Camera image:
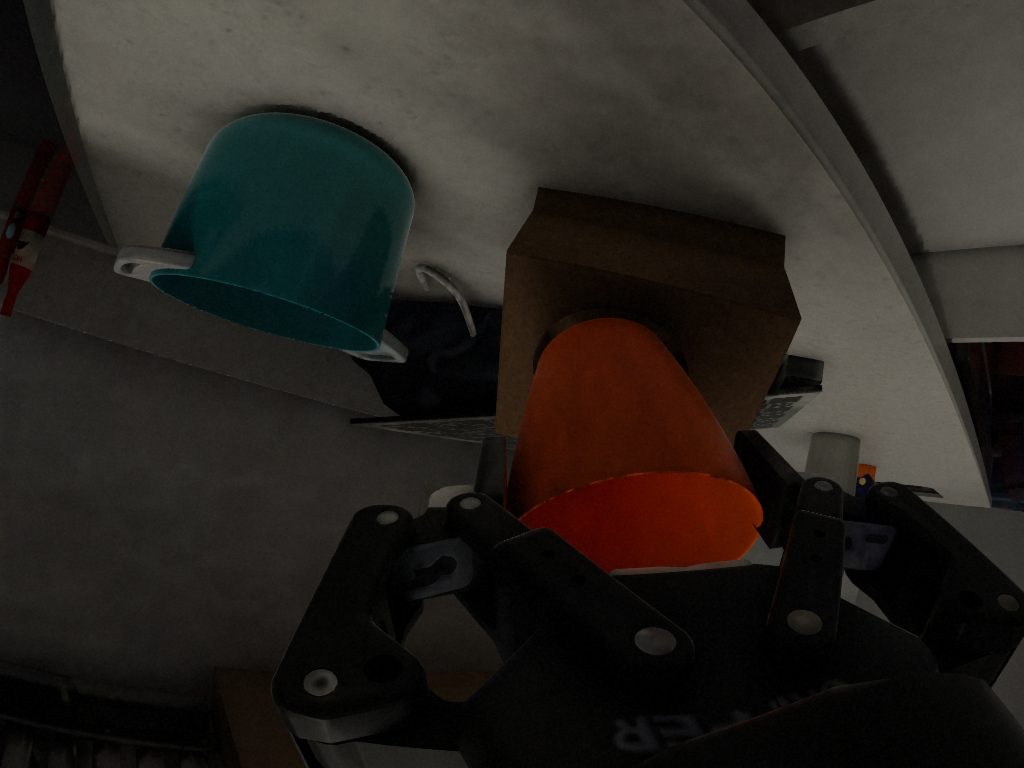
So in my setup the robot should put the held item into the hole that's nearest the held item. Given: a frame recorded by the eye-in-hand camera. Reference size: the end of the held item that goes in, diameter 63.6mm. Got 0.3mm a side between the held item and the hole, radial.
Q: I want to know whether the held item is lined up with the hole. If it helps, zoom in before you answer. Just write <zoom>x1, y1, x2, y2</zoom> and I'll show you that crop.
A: <zoom>410, 160, 900, 650</zoom>
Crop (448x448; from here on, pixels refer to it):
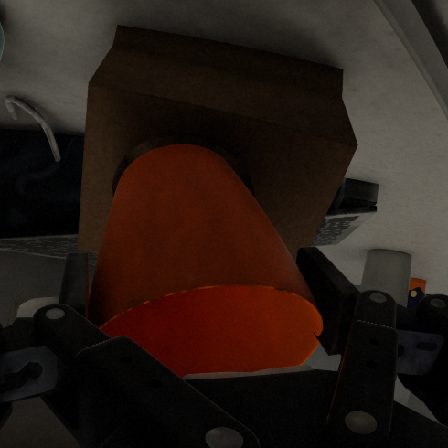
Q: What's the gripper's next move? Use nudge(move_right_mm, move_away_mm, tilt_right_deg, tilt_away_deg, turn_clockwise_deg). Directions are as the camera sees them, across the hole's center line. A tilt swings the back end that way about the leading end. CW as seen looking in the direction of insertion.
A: nudge(3.4, 8.6, -16, -2, 0)
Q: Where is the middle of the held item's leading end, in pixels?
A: [176, 191]
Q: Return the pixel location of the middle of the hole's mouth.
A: [182, 198]
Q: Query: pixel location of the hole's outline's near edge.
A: [195, 137]
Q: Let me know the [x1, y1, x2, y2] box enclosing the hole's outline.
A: [112, 136, 254, 250]
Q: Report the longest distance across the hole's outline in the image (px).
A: 143 px
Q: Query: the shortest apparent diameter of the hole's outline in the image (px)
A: 112 px
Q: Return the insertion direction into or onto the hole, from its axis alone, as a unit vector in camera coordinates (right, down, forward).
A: [0.26, -0.63, 0.73]
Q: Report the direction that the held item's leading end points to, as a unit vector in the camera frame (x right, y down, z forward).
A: [0.00, -0.68, 0.73]
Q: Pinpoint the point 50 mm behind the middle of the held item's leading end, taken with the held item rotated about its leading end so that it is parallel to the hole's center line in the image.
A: [155, 279]
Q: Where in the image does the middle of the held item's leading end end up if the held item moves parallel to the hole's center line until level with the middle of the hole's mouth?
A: [178, 181]
